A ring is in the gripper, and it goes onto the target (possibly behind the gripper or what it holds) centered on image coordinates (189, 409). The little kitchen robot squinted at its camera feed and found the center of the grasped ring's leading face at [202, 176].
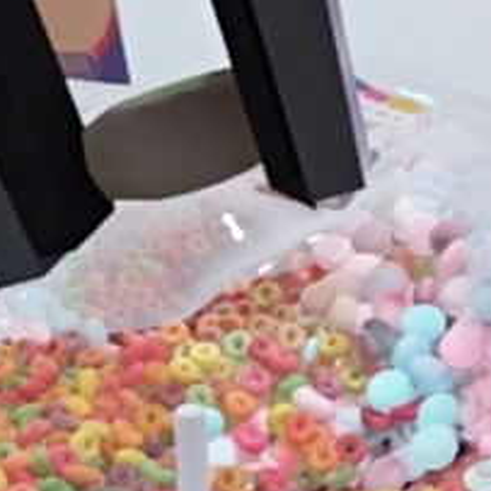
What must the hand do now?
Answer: Swing the ring's upper end 17 degrees to the right, pivoting on its lower end. Shift the ring 2.2 mm to the left. Then slide it straight on.
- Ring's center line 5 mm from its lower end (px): [183, 120]
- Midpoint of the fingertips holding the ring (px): [187, 205]
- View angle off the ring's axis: 80 degrees
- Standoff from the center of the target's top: 22.3 mm
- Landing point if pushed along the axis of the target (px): [212, 409]
